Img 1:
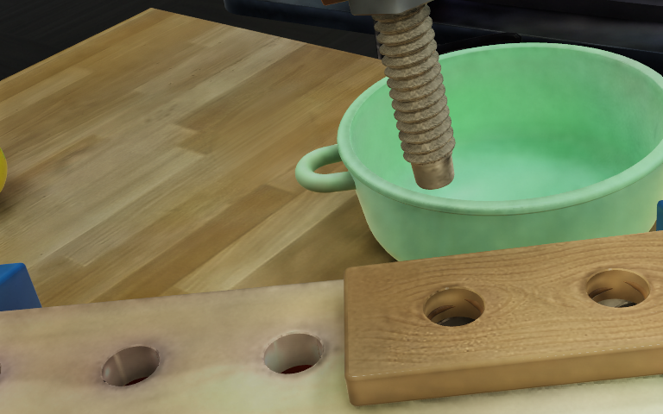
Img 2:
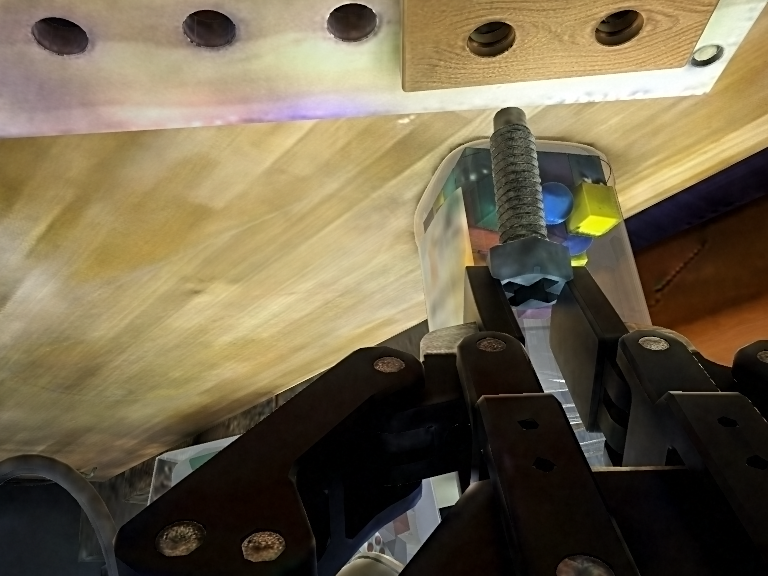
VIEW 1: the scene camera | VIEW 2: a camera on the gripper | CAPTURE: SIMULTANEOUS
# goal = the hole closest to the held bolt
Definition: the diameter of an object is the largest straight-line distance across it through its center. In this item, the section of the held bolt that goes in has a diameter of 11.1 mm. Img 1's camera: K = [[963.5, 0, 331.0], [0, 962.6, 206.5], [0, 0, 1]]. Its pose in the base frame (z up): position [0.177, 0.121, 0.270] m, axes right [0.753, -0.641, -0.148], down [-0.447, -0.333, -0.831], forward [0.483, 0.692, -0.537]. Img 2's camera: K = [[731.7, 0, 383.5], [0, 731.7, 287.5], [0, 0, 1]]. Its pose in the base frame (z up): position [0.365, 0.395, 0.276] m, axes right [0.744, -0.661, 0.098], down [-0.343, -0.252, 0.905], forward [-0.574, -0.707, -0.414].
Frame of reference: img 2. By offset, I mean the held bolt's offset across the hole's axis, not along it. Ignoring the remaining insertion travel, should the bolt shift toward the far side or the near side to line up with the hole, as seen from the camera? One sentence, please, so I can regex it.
It should shift toward the far side.
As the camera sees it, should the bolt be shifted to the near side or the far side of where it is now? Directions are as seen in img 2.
the far side
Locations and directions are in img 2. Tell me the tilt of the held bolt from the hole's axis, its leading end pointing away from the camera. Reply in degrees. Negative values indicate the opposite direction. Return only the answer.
+3
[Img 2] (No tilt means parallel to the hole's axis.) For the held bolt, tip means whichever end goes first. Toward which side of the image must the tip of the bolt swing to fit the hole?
Left
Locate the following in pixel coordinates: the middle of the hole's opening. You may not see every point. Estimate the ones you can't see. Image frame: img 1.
(453, 306)
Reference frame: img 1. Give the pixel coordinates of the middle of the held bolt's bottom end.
(435, 180)
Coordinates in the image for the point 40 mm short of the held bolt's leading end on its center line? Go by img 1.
(398, 5)
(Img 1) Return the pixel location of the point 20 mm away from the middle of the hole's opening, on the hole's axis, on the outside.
(446, 234)
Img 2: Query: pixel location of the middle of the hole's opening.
(491, 40)
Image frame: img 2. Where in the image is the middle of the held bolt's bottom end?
(509, 116)
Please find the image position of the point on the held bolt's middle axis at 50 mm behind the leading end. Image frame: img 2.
(528, 289)
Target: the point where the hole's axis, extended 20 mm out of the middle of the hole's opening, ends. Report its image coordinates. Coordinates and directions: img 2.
(503, 96)
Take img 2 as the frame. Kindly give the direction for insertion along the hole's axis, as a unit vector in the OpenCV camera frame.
[-0.10, -0.90, 0.41]
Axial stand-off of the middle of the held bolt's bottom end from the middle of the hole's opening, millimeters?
30.5 mm
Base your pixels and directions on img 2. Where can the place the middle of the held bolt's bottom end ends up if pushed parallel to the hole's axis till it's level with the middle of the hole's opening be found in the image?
(490, 26)
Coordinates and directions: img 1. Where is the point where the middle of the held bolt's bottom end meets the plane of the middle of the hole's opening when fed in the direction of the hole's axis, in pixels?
(447, 292)
